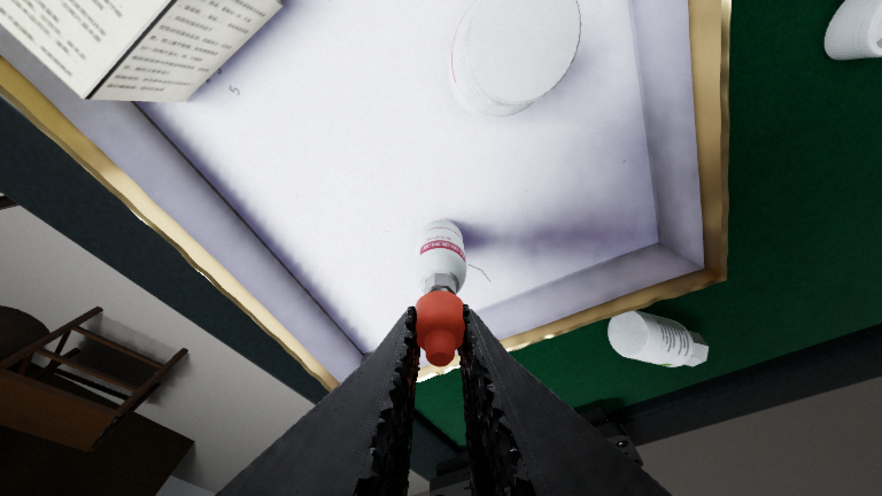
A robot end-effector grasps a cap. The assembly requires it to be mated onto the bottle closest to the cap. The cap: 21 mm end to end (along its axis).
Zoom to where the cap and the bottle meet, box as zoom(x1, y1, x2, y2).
zoom(350, 230, 500, 380)
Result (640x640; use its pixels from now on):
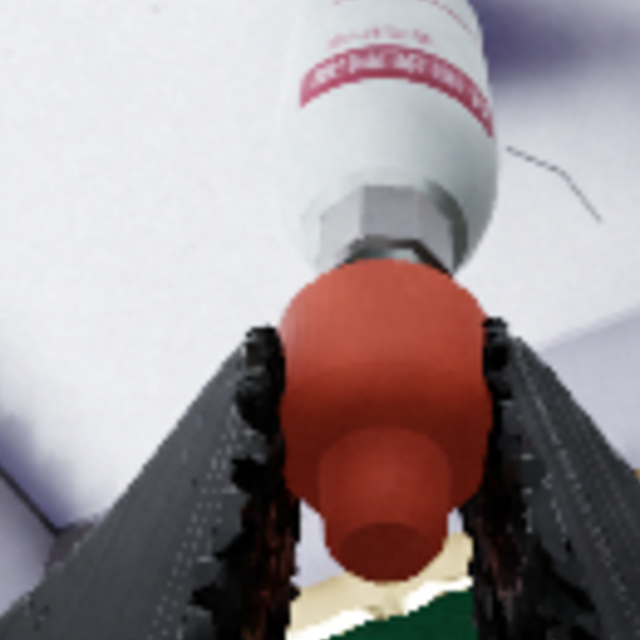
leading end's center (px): [383, 344]
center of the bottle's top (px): [383, 293]
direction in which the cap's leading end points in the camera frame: [-0.01, -0.48, 0.87]
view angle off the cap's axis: 43°

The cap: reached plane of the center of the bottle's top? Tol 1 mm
no
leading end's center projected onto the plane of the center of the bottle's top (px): [382, 251]

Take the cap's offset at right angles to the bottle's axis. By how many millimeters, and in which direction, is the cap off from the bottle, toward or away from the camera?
5.2 mm toward the camera

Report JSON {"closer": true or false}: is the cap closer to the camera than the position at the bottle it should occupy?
{"closer": true}

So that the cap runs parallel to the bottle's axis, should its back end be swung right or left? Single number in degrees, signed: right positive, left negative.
0
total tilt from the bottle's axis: 1°
